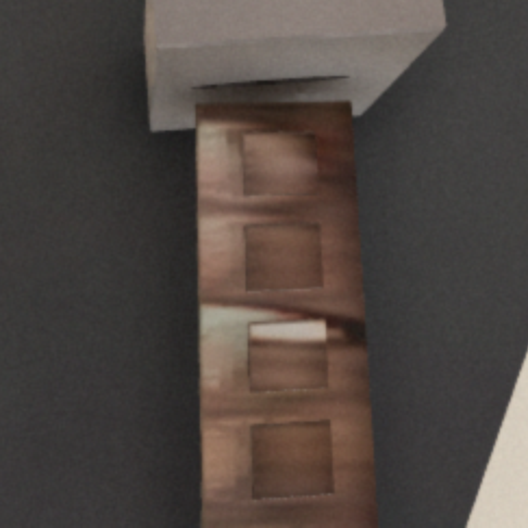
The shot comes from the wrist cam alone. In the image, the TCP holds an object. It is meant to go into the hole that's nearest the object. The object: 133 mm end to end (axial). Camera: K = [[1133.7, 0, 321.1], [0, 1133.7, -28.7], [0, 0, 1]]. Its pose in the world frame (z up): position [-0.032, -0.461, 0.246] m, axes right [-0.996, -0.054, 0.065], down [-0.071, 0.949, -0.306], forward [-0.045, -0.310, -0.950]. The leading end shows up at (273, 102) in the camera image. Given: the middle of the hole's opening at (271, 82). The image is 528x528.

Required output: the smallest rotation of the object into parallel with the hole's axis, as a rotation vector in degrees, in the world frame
[-2, 0, 3]
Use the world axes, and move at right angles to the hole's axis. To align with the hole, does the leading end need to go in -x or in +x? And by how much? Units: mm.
0.0 mm
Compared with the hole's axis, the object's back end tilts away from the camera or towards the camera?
towards
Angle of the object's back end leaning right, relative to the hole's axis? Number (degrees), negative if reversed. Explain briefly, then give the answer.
Leading end at (273, 102)
50 mm back along its center line: (285, 401)
If it were straight, that would be at (302, 399)
The difference has a component of 16.2 px left
At about 6.09 px/mm, that's 16.2 / 6.09 = 2.7 mm
Its back end leans asin(2.7 / 50) = 3° that way, so its leading end points right
Answer: -3
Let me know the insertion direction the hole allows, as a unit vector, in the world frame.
[0.16, -0.99, 0.00]
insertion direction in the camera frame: [-0.11, -0.95, 0.30]
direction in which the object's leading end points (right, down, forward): [-0.05, -0.94, 0.33]
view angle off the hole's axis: 78 deg
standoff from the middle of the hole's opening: 3.8 mm
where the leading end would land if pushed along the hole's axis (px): (271, 81)
